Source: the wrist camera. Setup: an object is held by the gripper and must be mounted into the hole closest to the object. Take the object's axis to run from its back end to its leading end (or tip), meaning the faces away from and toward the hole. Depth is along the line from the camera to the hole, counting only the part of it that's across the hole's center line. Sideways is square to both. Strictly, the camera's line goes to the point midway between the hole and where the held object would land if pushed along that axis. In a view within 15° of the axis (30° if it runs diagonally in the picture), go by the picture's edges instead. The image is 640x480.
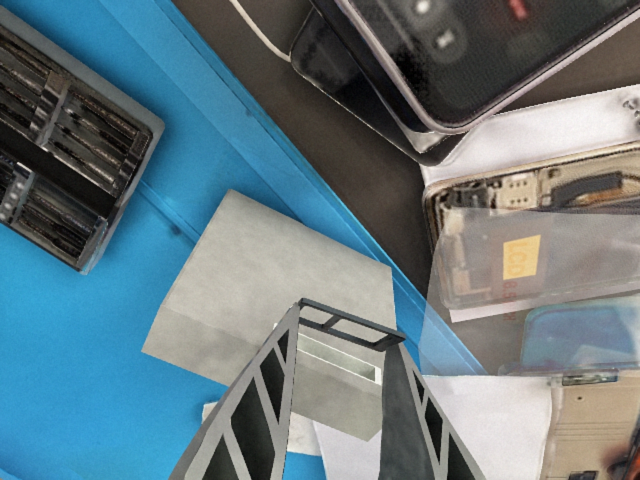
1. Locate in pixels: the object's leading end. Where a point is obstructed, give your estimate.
(335, 334)
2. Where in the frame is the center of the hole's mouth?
(328, 354)
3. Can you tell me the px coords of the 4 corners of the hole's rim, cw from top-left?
(281, 326), (374, 367), (375, 381), (278, 340)
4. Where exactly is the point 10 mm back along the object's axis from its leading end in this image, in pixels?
(350, 323)
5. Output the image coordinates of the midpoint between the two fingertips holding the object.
(345, 324)
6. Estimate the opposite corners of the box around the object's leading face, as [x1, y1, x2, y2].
[285, 315, 381, 352]
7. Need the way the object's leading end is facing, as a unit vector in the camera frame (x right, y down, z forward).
[-0.38, 0.47, 0.80]
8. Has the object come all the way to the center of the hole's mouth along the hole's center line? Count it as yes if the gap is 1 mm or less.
No
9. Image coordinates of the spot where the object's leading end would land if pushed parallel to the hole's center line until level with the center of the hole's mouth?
(306, 370)
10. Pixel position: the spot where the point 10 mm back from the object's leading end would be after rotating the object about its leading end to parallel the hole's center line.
(352, 312)
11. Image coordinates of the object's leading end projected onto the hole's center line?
(356, 319)
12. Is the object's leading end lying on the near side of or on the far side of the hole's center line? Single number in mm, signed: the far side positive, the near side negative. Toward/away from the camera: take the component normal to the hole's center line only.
-12.1
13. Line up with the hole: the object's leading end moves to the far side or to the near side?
Far side
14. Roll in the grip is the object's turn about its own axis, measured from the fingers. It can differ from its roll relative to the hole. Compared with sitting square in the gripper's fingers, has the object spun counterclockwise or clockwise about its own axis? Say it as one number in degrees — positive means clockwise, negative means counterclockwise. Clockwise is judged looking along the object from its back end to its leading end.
2
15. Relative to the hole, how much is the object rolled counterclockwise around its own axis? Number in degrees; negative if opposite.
5
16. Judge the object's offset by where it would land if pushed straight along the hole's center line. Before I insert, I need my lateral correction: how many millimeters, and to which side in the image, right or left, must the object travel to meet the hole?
2.1 mm, right
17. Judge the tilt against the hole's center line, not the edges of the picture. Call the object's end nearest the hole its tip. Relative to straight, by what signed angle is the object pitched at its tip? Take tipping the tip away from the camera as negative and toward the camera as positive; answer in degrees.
-21°
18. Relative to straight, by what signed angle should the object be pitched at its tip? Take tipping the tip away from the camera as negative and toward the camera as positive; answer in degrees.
+21°
